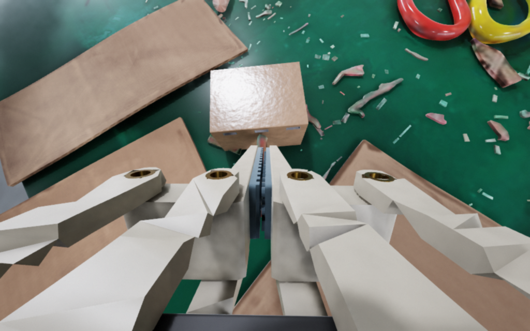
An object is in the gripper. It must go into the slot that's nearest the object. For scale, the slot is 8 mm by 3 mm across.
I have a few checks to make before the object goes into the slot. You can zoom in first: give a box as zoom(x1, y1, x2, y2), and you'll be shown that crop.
zoom(200, 90, 300, 190)
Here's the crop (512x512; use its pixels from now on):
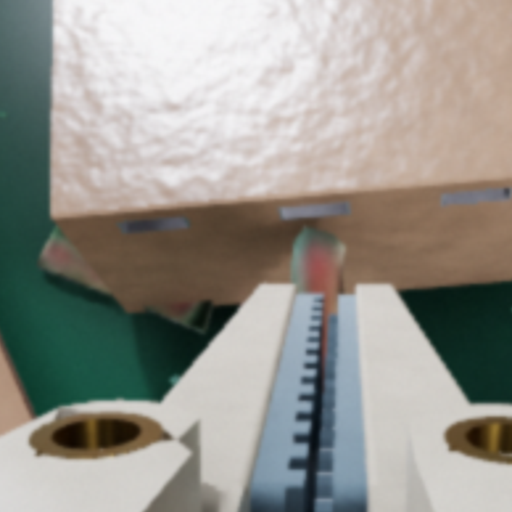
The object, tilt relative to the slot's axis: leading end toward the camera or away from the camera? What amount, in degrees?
toward, 1 degree
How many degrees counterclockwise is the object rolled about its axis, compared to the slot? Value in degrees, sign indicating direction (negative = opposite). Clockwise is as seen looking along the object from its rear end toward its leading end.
-4
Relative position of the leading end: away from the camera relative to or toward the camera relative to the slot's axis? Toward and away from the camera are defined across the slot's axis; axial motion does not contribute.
away
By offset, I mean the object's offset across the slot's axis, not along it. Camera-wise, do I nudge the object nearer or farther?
nearer
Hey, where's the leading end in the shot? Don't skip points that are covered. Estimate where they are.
(315, 229)
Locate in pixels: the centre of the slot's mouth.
(314, 211)
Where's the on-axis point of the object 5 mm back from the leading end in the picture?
(317, 266)
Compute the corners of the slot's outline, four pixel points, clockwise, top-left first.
(281, 208), (345, 202), (346, 213), (284, 219)
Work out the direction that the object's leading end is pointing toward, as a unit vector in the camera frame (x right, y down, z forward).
[-0.05, -0.97, 0.24]
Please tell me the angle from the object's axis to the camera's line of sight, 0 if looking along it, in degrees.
66 degrees
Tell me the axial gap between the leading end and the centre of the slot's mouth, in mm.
1.5 mm
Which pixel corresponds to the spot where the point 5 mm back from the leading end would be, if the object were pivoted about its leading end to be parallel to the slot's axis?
(318, 265)
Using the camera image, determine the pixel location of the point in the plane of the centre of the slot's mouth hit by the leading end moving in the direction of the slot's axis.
(314, 218)
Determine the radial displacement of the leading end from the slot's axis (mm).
2.1 mm
